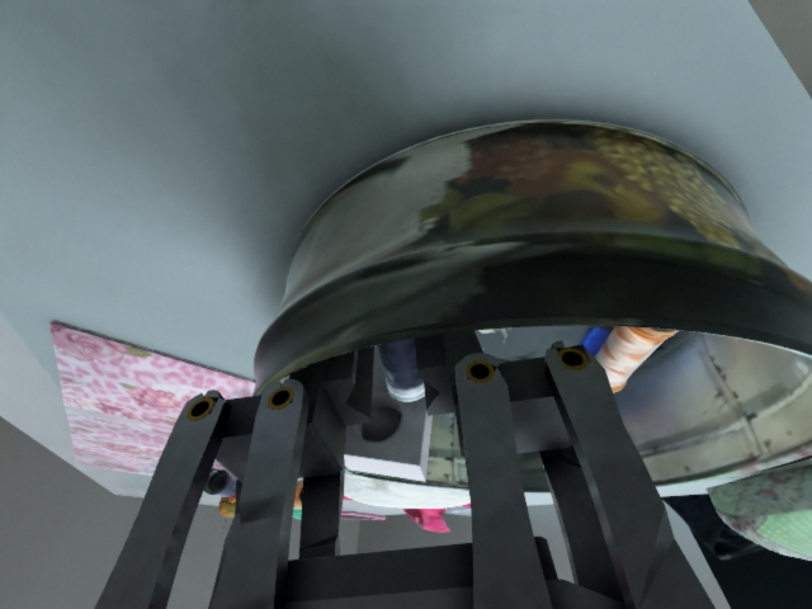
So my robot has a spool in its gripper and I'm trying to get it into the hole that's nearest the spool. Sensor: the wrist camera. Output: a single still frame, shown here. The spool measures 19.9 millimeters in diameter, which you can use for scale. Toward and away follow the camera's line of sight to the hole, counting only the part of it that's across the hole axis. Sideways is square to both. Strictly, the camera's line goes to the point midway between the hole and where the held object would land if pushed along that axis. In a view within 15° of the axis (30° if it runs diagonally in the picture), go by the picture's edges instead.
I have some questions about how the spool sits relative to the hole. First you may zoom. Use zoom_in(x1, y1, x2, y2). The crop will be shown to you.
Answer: zoom_in(310, 300, 540, 530)
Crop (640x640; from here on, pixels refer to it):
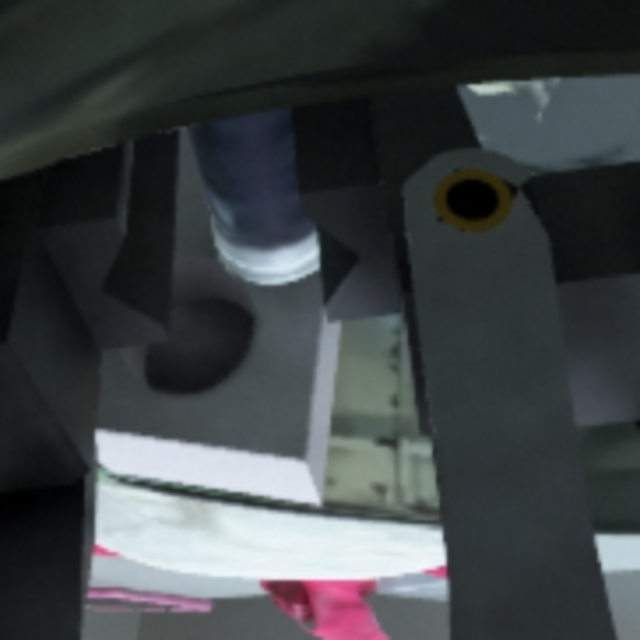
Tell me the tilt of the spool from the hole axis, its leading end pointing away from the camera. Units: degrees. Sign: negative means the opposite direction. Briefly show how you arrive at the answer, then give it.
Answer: If it were straight, the spool would be seen about 24° from end-on
It's seen about 42° from end-on
Its rear end leans 42 - 24 = 18° away from the camera, so its leading end points toward the camera
Final answer: -18
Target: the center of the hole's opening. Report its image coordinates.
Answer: [186, 322]
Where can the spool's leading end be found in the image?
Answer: [279, 234]
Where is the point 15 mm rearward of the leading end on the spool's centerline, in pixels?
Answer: [263, 166]
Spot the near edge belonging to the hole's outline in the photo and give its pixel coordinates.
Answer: [209, 389]
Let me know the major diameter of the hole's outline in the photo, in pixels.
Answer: 144 px
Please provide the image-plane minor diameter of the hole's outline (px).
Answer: 131 px
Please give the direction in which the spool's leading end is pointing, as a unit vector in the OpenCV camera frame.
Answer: [0.17, 0.81, 0.57]
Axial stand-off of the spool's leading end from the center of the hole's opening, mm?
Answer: 16.0 mm
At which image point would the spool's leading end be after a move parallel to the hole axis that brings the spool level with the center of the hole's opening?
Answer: [288, 272]
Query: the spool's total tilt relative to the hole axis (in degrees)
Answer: 18°
